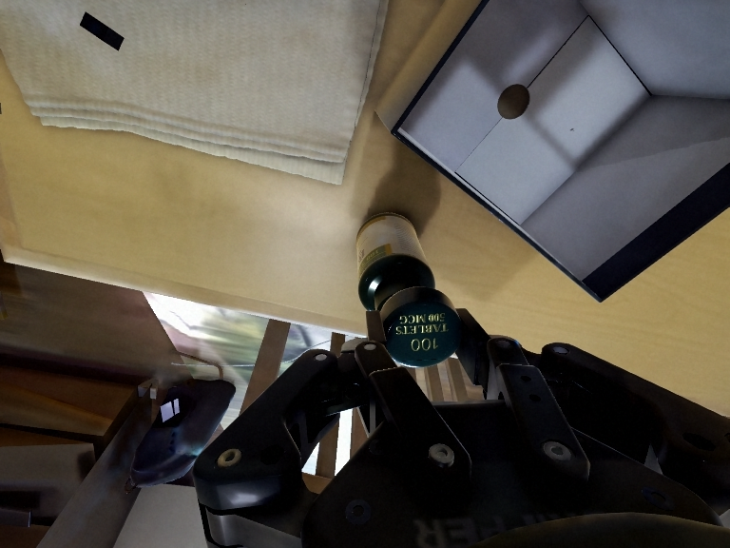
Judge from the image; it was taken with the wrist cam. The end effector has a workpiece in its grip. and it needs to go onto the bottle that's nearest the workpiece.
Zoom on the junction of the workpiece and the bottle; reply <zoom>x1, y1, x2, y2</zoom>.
<zoom>340, 210, 500, 370</zoom>
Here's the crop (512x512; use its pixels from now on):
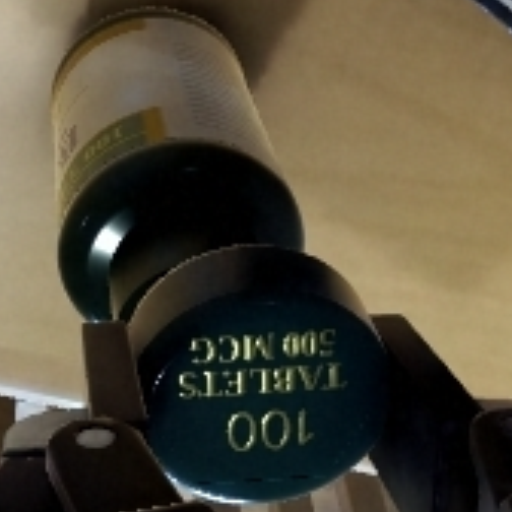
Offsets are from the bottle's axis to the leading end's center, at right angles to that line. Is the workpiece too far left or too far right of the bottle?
right
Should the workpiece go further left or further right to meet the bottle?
left
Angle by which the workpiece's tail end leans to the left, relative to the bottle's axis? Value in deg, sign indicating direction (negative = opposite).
1
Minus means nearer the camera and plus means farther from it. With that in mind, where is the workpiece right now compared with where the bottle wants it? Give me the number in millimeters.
-11.1 mm
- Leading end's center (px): (246, 348)
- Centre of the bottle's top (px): (198, 331)
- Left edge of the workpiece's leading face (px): (127, 374)
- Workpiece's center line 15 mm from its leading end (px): (261, 408)
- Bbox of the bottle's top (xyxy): [115, 262, 282, 394]
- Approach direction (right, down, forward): [-0.04, -0.52, 0.85]
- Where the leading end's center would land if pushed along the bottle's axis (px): (225, 274)
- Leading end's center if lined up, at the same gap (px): (215, 408)
